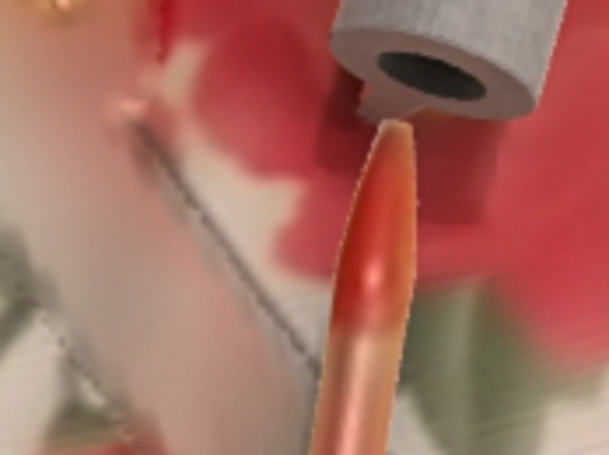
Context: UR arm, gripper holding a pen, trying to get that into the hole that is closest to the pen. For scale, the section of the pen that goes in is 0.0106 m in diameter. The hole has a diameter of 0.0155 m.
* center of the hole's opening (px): (431, 76)
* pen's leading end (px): (397, 124)
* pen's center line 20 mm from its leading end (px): (375, 268)
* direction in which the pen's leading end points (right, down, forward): [0.14, -0.96, 0.23]
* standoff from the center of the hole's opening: 7 mm
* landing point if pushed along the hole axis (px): (411, 79)
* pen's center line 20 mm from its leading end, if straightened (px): (352, 263)
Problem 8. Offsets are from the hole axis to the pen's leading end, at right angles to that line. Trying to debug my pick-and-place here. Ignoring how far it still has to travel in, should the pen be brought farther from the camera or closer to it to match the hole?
Closer
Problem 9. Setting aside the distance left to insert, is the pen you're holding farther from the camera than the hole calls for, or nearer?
Farther
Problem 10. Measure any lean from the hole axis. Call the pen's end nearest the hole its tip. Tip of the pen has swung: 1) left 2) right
1
